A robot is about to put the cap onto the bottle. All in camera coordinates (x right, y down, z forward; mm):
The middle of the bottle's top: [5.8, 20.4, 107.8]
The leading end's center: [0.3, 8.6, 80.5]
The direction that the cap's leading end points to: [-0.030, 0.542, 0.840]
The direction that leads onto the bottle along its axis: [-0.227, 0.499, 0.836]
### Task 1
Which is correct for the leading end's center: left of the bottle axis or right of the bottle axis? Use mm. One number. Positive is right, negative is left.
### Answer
-12.0
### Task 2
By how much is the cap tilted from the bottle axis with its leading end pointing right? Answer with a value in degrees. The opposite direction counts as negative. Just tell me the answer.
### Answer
11
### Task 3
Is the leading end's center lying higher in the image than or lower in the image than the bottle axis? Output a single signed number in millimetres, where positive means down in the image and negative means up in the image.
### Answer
3.9
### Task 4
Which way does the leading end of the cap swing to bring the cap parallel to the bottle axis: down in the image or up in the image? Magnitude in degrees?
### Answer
Up, 2 degrees
